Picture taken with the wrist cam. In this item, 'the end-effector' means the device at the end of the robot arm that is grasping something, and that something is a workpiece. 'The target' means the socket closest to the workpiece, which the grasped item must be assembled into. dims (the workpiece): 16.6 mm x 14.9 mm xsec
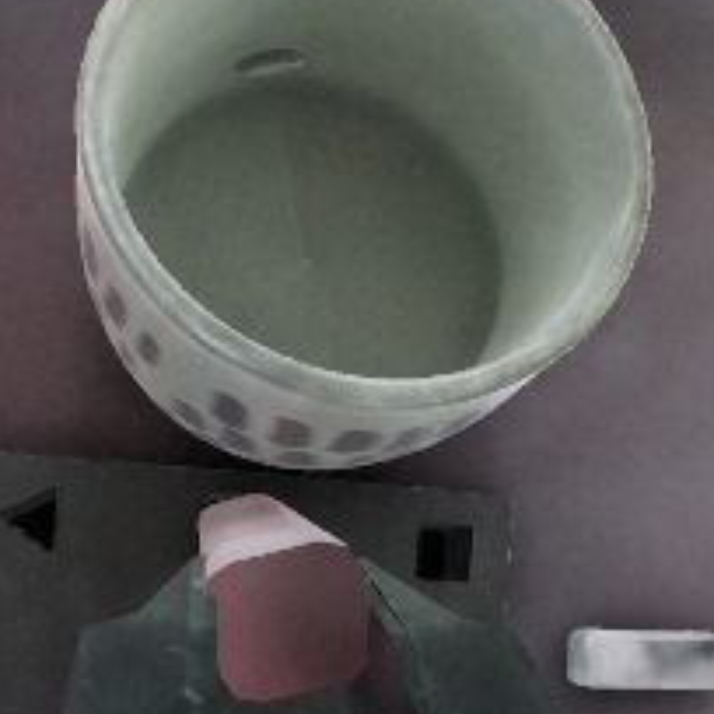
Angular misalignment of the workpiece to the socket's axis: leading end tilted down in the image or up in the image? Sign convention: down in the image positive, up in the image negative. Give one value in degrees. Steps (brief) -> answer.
Leading end at [242, 534]
50 mm back along its center line: [256, 559]
If it were straight, that would be at [268, 520]
The difference has a component of 38.7 px down in the image
At about 6.3 px/mm, that's 38.7 / 6.3 = 6.1 mm
Its tail end leans asin(6.1 / 50) = 7° that way, so its leading end points up in the image
Answer: -7

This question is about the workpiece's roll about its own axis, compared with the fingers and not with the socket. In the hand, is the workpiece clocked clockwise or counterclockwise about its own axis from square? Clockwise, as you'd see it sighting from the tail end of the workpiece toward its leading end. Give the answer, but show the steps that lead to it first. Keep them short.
Across its leading end, its midline runs from [203, 543] to [281, 524]
Square in the fingers, that would run from [201, 532] to [282, 535]
So it's rolled about 16° counterclockwise
Answer: counterclockwise

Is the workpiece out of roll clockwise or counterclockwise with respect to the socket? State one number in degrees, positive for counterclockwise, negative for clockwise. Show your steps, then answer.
Across its leading end, its midline runs from [203, 543] to [281, 524]
Matched to the socket, that would run from [202, 531] to [282, 537]
So it's rolled about 18° counterclockwise
Answer: 18
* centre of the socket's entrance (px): [242, 534]
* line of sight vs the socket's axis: 5 degrees
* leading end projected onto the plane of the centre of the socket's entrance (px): [241, 534]
